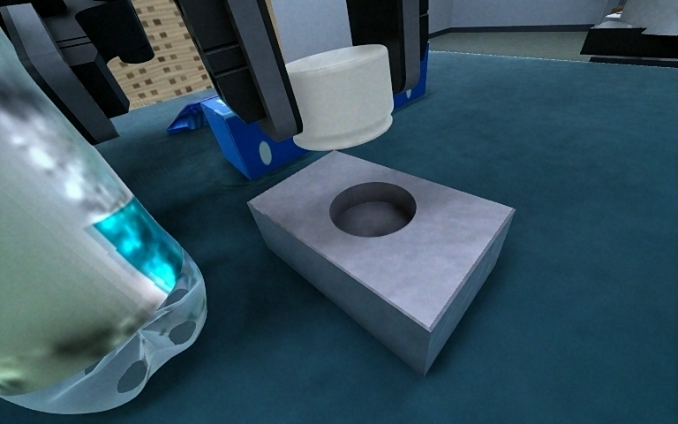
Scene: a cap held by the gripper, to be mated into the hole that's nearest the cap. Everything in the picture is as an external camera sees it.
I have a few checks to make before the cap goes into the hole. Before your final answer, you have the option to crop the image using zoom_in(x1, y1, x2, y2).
zoom_in(160, 0, 500, 340)
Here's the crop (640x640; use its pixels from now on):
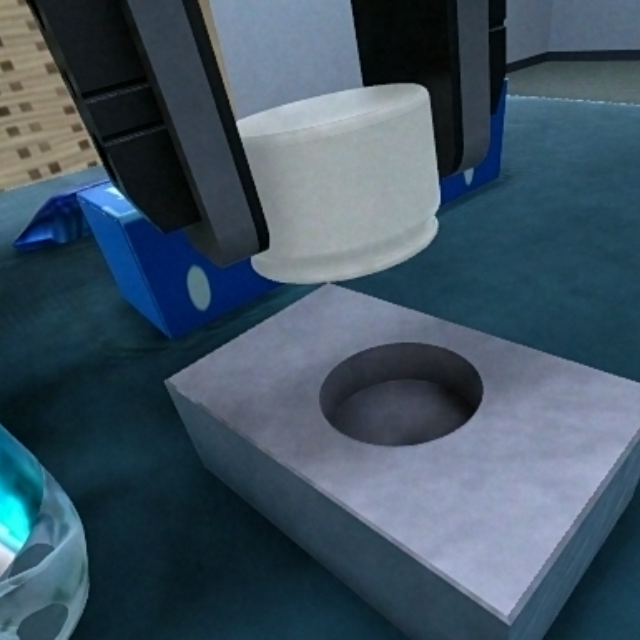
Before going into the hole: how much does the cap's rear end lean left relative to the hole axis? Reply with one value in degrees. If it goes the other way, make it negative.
2
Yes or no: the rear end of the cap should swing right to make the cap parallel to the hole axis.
yes
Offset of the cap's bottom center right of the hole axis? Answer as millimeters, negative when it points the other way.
-6.9
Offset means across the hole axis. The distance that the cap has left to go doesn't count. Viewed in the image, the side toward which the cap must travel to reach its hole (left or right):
Right
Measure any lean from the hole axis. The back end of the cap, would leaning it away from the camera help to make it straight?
No
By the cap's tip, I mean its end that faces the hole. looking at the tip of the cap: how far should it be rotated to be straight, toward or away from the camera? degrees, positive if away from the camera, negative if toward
+2°
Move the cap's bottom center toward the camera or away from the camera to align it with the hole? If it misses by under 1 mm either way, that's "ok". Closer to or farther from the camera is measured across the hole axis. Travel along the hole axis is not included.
away
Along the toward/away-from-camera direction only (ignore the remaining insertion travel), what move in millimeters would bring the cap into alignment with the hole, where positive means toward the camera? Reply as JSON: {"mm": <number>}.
{"mm": -2.2}
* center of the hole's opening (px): (398, 388)
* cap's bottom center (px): (343, 241)
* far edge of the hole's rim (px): (391, 343)
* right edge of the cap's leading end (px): (437, 223)
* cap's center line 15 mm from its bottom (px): (323, 139)
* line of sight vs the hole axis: 51°
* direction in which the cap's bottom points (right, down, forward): [0.19, 0.77, 0.60]
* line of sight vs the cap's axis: 70°
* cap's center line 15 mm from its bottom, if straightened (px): (328, 139)
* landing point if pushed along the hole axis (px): (365, 398)
